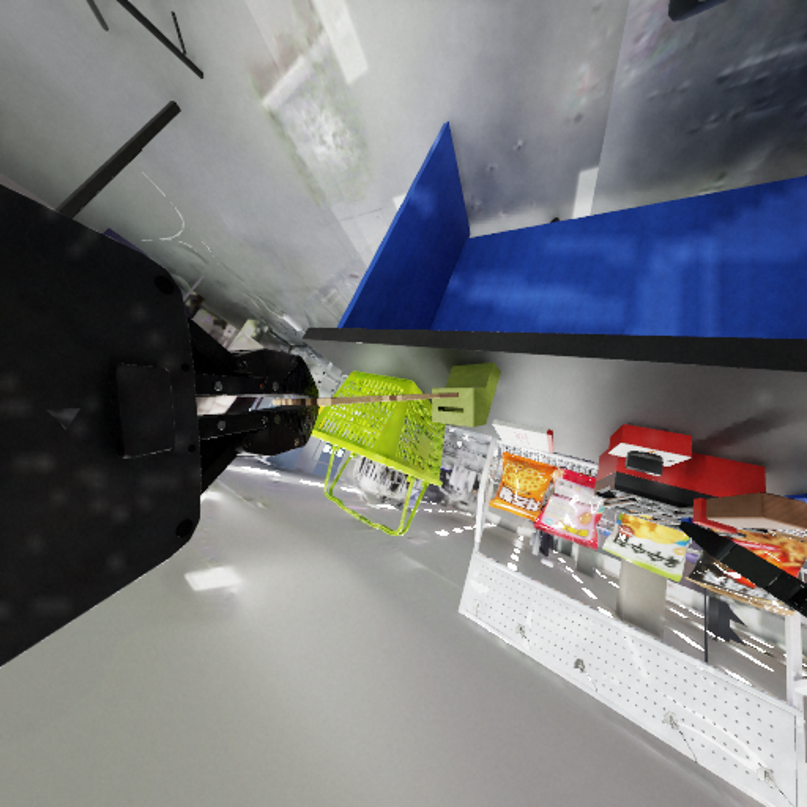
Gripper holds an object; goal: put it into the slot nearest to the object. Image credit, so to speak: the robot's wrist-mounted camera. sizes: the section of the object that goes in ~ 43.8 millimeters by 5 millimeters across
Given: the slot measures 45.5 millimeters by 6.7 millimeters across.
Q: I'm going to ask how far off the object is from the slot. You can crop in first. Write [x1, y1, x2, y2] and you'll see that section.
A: [300, 280, 480, 460]
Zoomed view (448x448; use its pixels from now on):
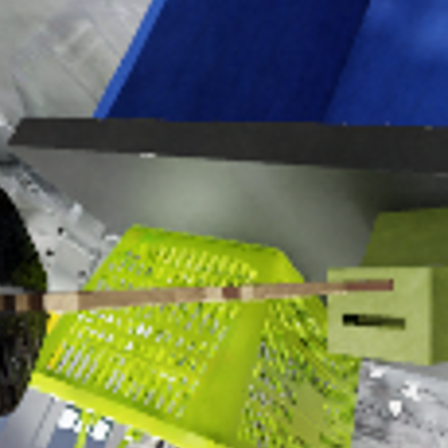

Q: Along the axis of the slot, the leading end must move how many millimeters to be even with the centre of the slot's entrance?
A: Hard to tell at this size: probably 5 to 40 mm. A closer look would help.

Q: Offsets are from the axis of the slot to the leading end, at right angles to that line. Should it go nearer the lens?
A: Yes

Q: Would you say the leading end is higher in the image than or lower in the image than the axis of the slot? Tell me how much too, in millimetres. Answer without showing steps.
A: Higher, 21 mm

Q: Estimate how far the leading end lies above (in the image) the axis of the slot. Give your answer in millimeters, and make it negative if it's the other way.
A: 21

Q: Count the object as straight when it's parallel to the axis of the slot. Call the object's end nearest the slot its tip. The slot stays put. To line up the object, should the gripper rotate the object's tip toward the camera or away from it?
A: Rotate the tip 1.9° toward the camera.

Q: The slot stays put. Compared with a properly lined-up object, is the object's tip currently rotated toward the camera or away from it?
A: The tip is rotated 1.9° away from the camera.

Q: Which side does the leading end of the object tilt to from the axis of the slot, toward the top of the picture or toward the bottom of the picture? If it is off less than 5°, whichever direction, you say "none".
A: none

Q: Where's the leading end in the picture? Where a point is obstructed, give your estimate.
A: [342, 285]

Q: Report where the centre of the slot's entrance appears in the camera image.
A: [372, 321]

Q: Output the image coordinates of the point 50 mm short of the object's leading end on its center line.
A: [279, 288]

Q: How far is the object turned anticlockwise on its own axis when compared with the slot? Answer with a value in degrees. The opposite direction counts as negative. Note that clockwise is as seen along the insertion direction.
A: 1.9
